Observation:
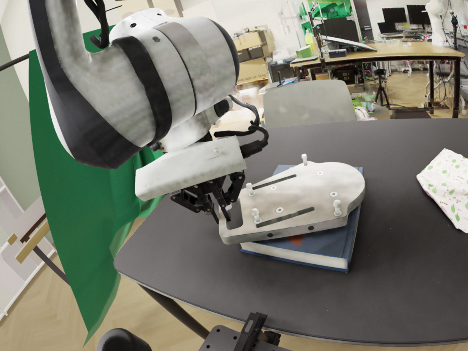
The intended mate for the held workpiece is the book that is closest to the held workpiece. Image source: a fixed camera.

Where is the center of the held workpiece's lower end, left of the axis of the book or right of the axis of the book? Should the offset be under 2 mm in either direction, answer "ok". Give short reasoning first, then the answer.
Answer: Bottom at [293, 202], book at [300, 199]
Gap along the axis ≈ 9.6 mm
Pushed straight on, it lands at [294, 206]
Its miss has a component of 7.3 px left
Scale that way ≈ 0.52 px/mm
Offset = 7.3 / 0.52 = 14.0 mm
So: Left
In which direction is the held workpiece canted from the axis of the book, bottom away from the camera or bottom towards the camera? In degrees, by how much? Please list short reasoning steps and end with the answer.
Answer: If it were straight, the held workpiece would be seen about 49° from end-on
It's seen about 50° from end-on
Its tail end leans 50 - 49 = 1° away from the camera, so its bottom points towards the camera
So: Towards, 1 deg
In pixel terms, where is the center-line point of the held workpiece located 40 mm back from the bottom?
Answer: [290, 185]
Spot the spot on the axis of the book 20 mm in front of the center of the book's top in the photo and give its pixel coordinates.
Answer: [299, 191]
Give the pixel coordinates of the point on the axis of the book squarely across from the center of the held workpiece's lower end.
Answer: [299, 195]
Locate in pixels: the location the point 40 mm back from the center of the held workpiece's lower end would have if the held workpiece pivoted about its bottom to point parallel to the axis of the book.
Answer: [290, 186]
